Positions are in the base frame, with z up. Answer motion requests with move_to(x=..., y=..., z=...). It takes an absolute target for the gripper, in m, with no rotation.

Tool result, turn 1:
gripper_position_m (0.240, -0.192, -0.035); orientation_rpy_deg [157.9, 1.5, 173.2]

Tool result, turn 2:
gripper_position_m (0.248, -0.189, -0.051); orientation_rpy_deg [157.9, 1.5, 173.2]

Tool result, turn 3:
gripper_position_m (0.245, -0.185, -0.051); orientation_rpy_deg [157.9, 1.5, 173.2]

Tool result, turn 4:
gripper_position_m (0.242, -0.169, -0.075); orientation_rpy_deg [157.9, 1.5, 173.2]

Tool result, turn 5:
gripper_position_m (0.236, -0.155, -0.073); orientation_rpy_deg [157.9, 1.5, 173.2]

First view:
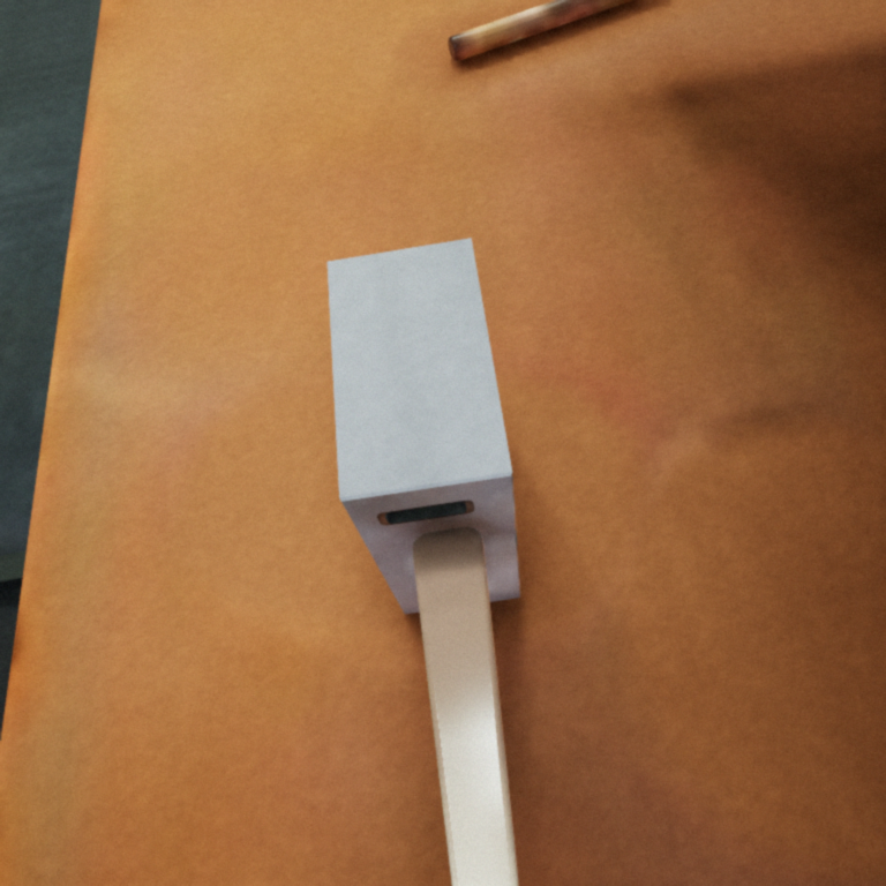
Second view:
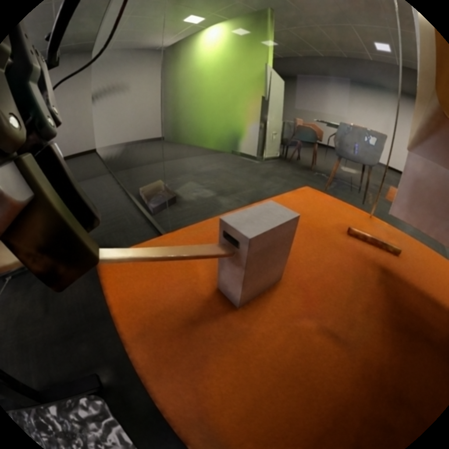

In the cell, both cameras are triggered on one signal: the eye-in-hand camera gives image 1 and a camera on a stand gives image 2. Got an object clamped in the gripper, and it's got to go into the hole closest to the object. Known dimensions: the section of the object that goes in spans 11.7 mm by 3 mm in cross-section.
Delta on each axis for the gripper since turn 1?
(-0.004, 0.037, -0.038)
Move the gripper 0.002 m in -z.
move_to(x=0.236, y=-0.155, z=-0.075)
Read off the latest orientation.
[157.9, 1.5, 173.2]
